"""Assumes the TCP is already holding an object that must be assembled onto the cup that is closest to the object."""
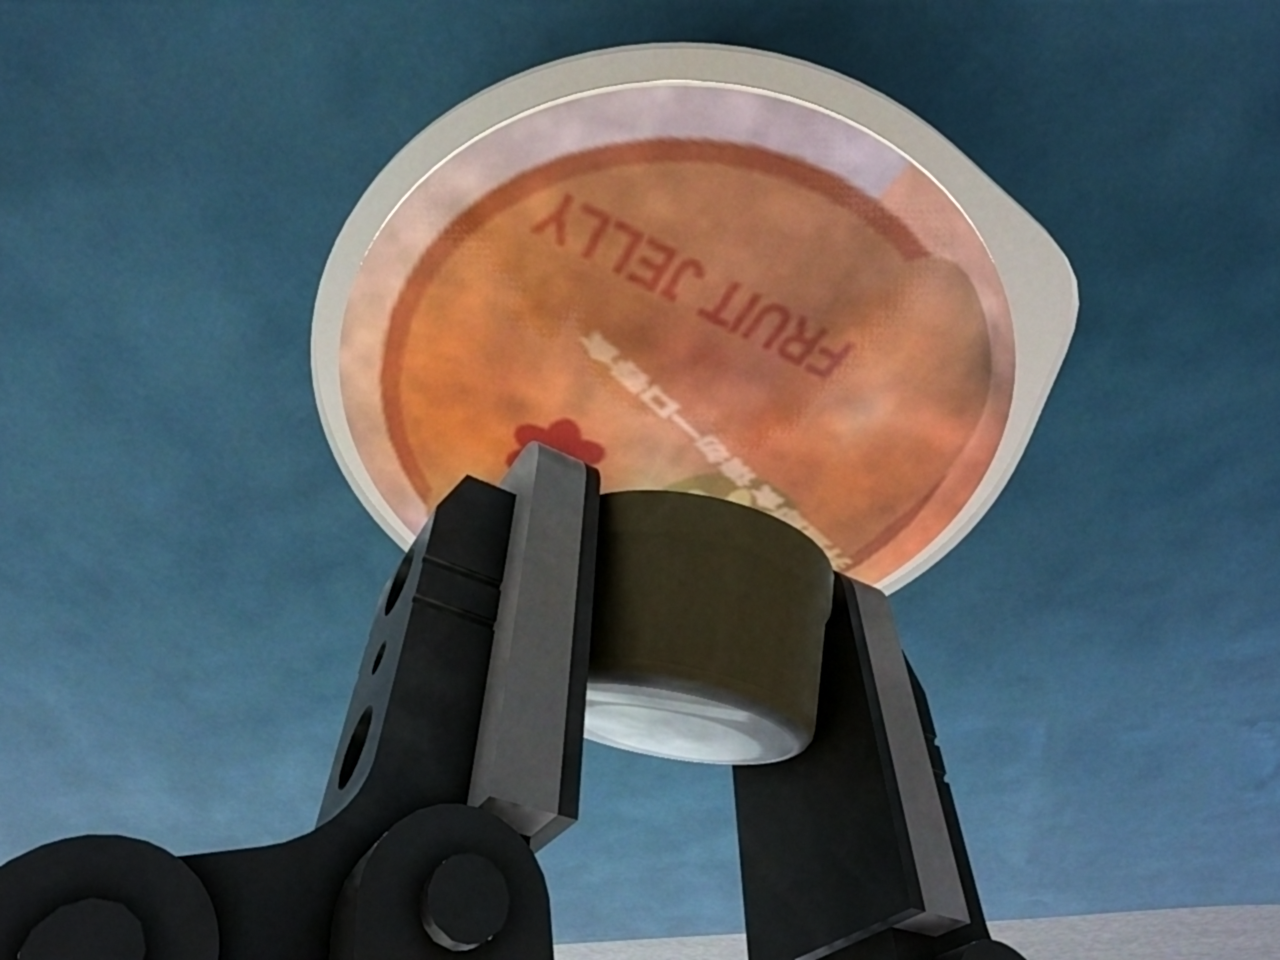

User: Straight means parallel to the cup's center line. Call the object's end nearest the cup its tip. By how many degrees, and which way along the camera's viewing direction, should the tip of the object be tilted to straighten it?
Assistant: 19° away from the camera

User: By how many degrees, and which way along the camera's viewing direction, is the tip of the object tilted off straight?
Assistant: 19° toward the camera

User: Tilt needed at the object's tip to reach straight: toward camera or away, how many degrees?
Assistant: Away, 19°

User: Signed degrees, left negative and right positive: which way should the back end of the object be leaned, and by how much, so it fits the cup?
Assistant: +9°

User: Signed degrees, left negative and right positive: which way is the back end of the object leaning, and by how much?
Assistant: -9°

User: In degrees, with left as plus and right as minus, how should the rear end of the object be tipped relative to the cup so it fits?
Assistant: -9°
